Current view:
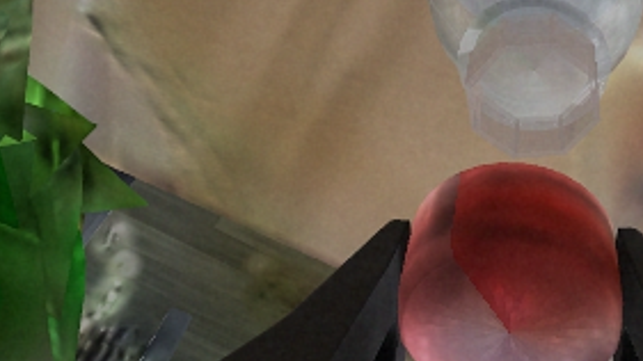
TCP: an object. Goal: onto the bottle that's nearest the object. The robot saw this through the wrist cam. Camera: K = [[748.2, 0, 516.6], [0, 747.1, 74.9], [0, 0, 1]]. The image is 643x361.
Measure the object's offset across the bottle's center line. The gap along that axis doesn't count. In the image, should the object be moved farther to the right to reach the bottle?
Yes
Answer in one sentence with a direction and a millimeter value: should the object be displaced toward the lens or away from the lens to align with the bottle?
It should be displaced 5.9 mm toward the lens.
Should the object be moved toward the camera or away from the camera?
toward the camera
